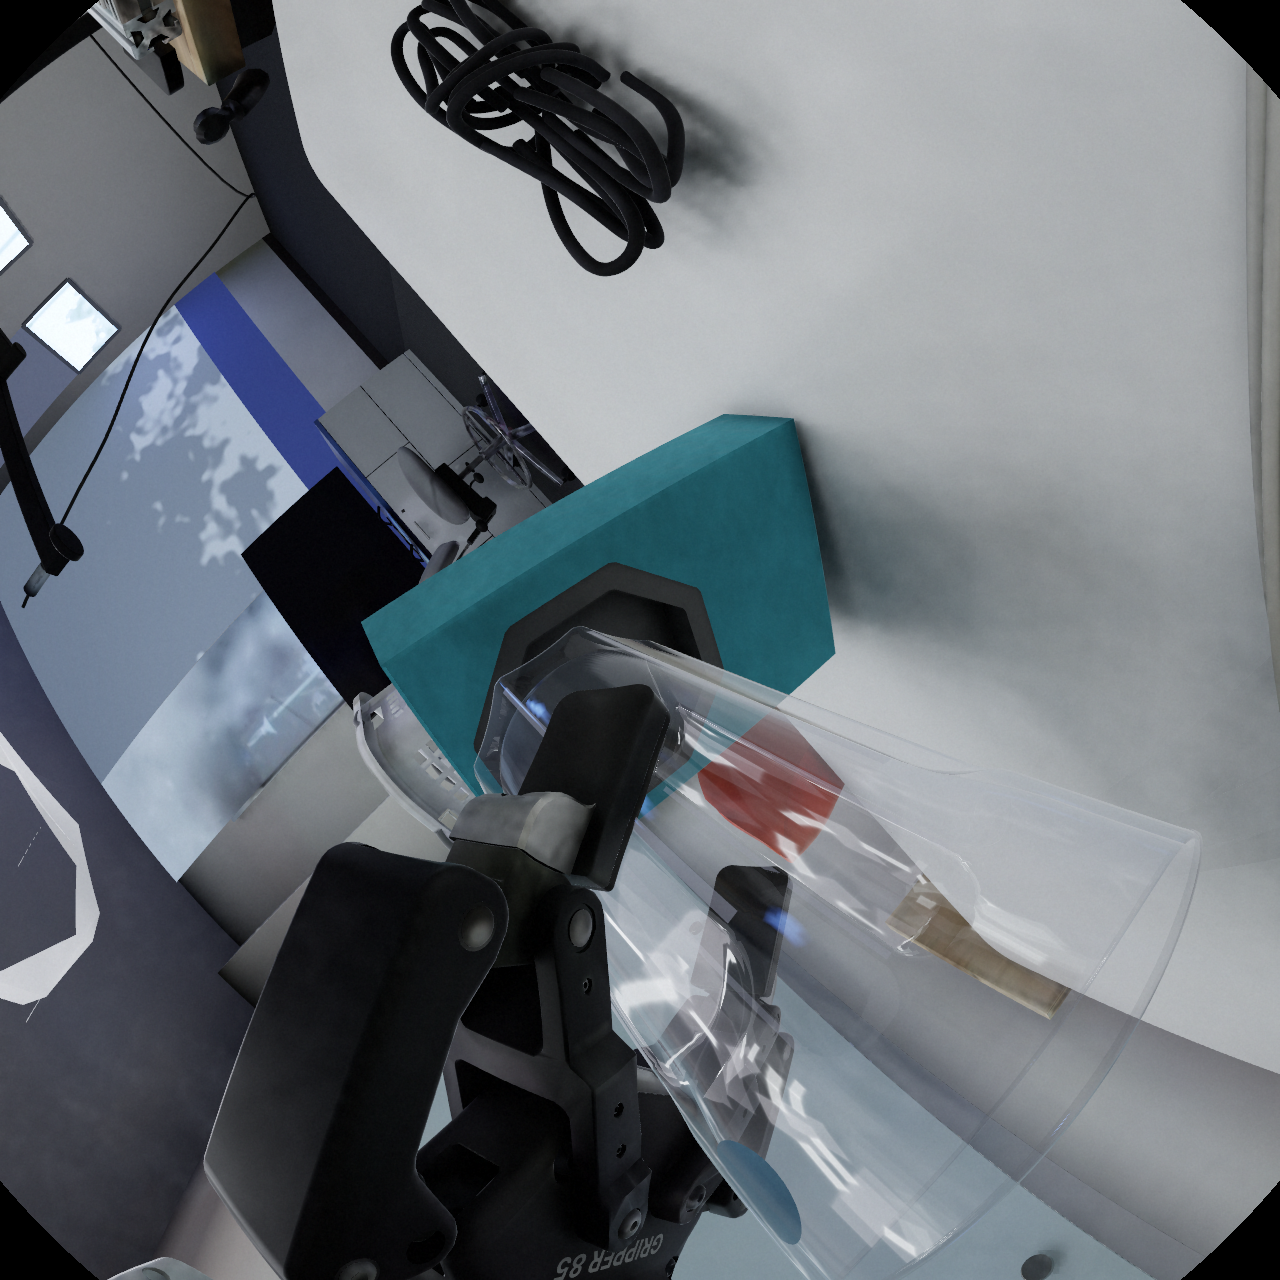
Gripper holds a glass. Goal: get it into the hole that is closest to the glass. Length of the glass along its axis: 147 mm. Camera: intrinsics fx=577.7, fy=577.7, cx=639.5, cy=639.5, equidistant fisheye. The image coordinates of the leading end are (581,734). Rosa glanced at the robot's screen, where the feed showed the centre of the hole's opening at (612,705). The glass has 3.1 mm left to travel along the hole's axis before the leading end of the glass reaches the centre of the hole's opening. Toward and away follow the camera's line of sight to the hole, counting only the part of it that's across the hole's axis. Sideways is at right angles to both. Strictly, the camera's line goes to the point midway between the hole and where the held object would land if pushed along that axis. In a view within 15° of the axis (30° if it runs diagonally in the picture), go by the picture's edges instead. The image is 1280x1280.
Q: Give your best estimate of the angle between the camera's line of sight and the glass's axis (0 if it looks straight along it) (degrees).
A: 40°

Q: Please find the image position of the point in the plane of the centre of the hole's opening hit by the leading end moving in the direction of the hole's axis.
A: (576,730)

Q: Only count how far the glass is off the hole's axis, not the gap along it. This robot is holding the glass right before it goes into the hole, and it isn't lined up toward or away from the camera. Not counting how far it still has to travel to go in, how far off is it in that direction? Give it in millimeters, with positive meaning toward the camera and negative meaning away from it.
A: +4.5 mm

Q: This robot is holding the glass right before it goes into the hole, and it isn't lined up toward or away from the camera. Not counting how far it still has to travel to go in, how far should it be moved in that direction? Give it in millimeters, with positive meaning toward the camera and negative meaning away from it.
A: -4.5 mm

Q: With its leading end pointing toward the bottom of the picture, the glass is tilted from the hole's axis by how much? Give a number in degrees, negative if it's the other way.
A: 1

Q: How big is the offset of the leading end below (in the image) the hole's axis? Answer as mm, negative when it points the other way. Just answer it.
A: 13.0

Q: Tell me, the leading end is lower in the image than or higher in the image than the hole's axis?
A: Lower

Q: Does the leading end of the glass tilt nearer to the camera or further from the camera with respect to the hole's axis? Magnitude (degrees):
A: Further, 2°

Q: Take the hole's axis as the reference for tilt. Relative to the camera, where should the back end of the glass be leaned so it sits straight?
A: Away from the camera
